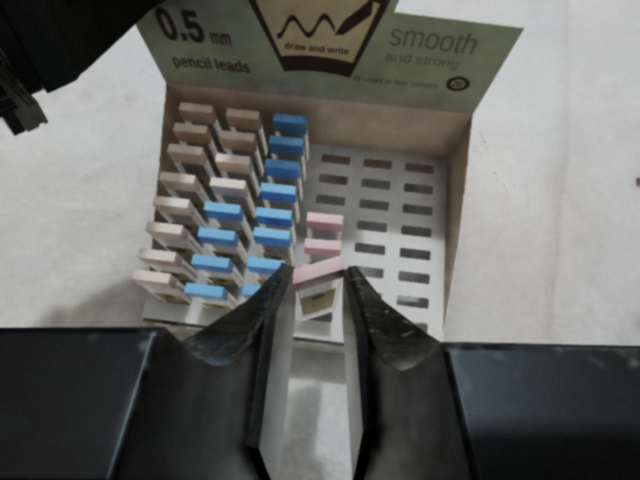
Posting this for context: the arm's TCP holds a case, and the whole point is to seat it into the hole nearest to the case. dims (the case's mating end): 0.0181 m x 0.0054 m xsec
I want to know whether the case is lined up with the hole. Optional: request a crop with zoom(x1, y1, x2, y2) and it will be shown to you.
zoom(270, 250, 370, 350)
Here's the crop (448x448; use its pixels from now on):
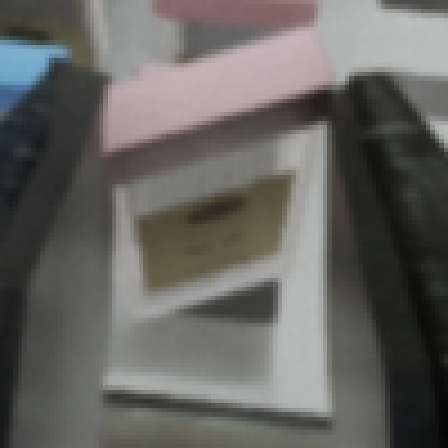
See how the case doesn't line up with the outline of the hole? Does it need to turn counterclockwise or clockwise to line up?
clockwise
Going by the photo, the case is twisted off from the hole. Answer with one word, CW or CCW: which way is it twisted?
CCW
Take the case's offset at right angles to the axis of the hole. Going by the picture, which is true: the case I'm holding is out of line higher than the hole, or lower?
lower
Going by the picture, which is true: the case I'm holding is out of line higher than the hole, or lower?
lower
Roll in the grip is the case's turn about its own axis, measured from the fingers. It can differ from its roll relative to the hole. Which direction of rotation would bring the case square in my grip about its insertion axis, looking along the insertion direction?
Clockwise
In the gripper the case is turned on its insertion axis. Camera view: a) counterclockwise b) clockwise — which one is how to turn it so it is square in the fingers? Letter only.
b
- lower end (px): (205, 277)
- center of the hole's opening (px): (207, 293)
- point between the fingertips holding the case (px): (212, 58)
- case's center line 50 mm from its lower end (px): (207, 166)
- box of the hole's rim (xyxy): [134, 263, 280, 323]
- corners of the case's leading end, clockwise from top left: (118, 278), (276, 229), (292, 275), (132, 325)
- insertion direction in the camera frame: [0.00, 0.34, 0.94]
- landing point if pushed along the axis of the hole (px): (207, 319)
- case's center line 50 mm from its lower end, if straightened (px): (199, 166)
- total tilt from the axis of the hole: 1°
